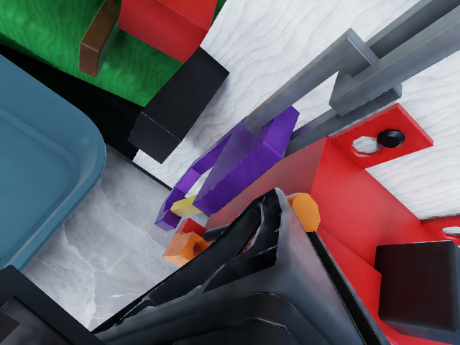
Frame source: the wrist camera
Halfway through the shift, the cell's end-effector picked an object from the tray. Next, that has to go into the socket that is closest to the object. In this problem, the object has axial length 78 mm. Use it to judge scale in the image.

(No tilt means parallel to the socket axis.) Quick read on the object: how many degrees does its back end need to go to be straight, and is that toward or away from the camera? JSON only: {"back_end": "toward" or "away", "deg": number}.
{"back_end": "toward", "deg": 4}
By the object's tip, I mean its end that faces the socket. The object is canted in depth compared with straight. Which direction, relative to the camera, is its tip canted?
Toward the camera
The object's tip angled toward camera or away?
toward
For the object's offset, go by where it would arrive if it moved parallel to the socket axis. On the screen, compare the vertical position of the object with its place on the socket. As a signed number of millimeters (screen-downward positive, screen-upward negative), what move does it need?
+6 mm
